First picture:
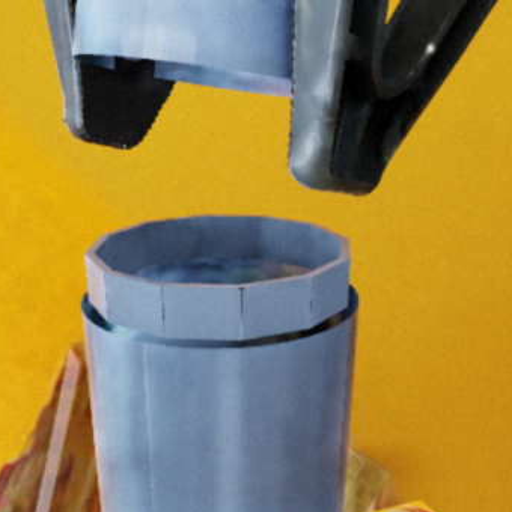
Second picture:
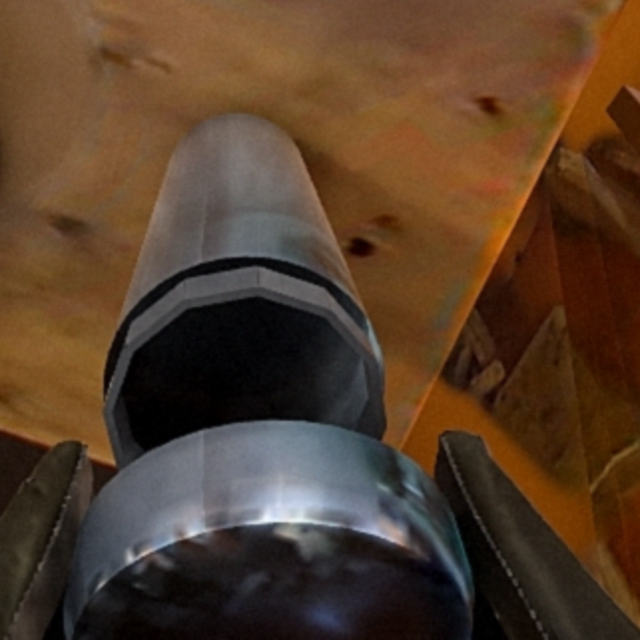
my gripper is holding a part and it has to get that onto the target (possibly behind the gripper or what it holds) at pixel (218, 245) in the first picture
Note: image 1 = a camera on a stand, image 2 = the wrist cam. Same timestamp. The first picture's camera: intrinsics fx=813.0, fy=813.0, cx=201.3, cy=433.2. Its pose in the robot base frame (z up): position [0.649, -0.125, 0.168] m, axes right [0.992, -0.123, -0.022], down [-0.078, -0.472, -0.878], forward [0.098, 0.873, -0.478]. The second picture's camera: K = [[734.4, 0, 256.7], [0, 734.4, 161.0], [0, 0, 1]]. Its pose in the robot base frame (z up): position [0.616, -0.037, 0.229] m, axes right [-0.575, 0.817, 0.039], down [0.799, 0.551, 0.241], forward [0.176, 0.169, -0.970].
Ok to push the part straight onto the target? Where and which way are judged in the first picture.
No. Tilt the part's rear end 9 deg left and 9 deg toward the camera, pivoting on its leading end. Shift the part 3.7 mm toward the camera. Then guide it straight on.
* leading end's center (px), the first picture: (225, 81)
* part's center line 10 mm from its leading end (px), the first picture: (235, 7)
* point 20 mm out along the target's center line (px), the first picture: (217, 111)
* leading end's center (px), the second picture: (266, 560)
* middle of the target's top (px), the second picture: (246, 418)
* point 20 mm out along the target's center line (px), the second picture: (250, 513)
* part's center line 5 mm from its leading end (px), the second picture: (269, 602)
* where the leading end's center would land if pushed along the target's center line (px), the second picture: (258, 439)
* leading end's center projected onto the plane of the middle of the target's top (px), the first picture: (226, 239)
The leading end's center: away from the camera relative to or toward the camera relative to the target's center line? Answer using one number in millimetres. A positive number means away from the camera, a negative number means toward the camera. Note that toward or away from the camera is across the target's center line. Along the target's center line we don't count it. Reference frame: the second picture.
+3.5
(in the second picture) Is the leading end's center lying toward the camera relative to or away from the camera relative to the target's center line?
away
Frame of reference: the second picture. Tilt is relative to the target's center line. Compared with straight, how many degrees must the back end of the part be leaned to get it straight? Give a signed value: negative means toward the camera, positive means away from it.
-13°
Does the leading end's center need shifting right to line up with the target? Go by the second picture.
no
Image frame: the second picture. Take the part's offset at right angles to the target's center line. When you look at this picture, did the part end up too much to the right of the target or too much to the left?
right
